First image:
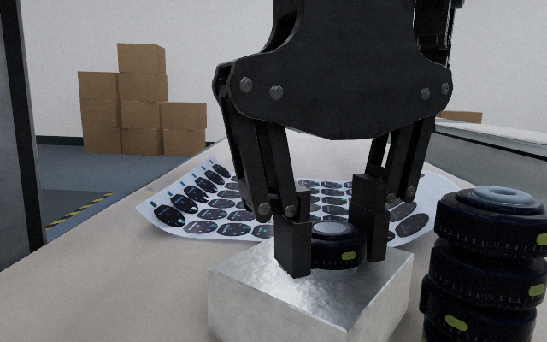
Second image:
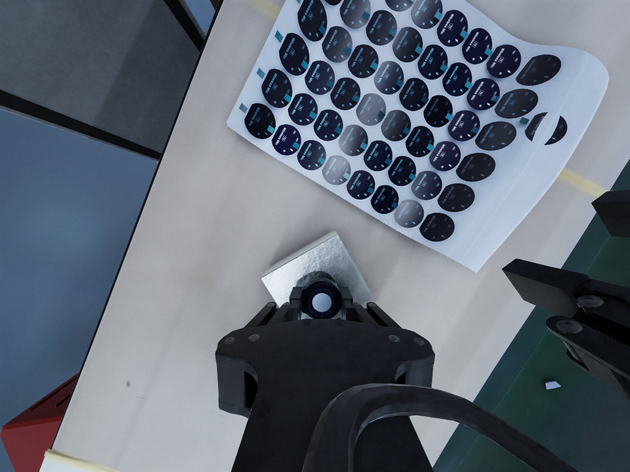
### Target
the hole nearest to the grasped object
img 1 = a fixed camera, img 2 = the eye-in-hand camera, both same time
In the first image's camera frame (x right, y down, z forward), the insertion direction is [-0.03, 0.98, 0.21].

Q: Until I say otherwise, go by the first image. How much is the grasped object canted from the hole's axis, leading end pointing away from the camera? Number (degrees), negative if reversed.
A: -2
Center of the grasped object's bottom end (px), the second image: (320, 296)
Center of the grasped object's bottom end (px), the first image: (327, 255)

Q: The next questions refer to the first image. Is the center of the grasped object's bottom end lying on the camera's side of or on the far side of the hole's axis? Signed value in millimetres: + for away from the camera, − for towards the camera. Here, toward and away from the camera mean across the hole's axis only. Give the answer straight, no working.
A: -1.0

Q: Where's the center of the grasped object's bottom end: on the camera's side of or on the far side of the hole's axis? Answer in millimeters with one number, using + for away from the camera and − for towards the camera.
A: -1.0
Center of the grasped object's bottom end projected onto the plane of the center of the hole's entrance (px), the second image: (320, 294)
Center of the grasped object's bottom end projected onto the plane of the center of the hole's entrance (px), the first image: (327, 264)
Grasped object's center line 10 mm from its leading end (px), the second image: (320, 301)

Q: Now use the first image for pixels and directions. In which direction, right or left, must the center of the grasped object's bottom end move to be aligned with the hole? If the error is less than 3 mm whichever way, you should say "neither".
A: Left
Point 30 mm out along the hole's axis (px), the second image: (317, 309)
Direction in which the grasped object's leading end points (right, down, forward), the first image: [0.01, 0.99, 0.16]
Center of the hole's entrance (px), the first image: (317, 261)
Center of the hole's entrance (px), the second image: (316, 290)
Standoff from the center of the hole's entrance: 3.8 mm

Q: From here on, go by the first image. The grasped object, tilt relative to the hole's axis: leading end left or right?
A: Right
